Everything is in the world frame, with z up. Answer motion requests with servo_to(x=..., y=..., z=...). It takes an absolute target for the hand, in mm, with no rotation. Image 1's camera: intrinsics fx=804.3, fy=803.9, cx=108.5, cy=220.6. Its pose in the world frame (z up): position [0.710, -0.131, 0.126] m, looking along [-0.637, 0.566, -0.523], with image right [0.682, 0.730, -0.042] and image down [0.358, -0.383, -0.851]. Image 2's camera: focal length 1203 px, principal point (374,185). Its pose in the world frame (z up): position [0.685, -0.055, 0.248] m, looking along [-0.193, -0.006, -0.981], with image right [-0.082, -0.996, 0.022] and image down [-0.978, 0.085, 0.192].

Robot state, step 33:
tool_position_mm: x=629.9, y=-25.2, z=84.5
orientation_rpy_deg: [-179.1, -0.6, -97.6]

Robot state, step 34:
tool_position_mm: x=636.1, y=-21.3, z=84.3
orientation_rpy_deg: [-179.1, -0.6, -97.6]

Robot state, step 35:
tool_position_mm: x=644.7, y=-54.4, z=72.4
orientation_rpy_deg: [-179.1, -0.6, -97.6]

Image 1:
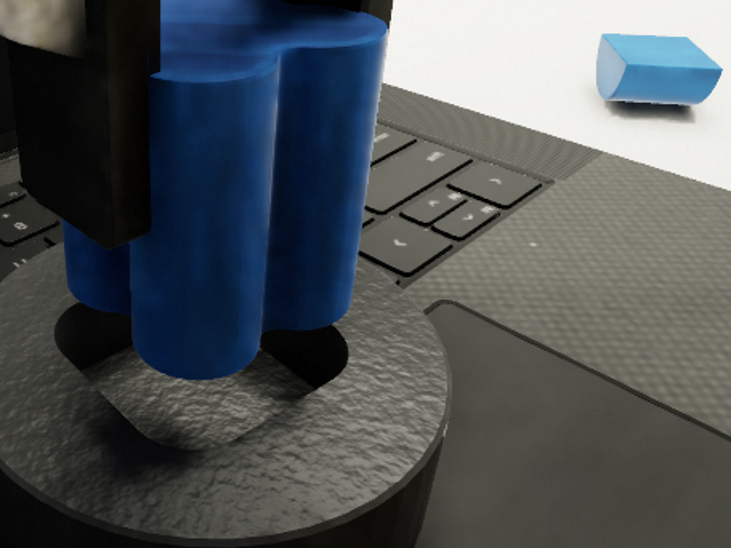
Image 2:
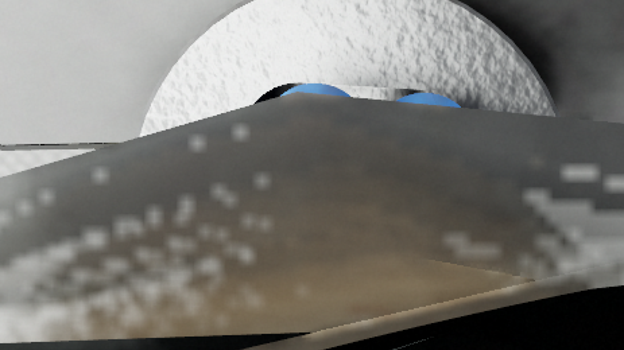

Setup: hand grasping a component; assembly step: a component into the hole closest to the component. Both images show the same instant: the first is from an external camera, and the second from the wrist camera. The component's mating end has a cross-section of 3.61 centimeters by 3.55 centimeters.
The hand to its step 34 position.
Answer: servo_to(x=636.1, y=-21.3, z=84.3)
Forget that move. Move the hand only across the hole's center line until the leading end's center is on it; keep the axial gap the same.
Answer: servo_to(x=641.3, y=-52.0, z=72.4)
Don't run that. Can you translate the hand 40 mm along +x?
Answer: servo_to(x=684.7, y=-54.4, z=72.4)
